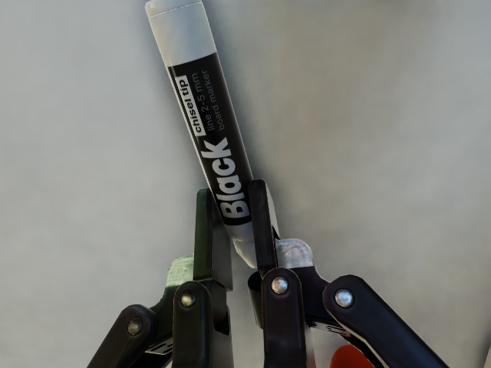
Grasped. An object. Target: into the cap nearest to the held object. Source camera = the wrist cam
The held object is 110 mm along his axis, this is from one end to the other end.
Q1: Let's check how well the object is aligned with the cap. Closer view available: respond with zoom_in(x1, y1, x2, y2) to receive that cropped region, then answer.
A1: zoom_in(180, 170, 360, 350)
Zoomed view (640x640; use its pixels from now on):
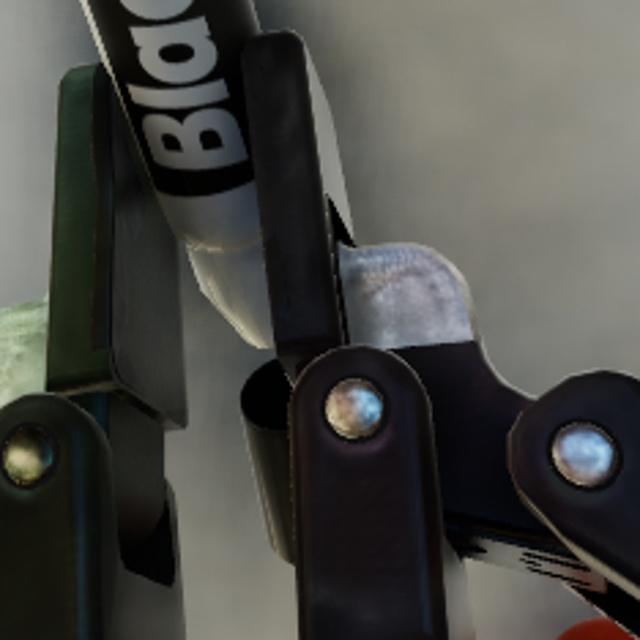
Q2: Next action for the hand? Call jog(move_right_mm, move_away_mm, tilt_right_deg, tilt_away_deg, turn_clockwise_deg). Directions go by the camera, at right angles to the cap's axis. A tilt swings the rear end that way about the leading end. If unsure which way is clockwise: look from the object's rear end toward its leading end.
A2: jog(0.3, 0.2, 2, 3, 0)
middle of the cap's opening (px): (294, 390)
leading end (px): (273, 325)
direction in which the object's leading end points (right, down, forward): [0.26, 0.85, 0.45]
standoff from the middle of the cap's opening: 11 mm
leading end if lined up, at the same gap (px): (275, 324)
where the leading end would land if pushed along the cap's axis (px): (292, 392)
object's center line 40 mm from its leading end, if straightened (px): (195, 54)
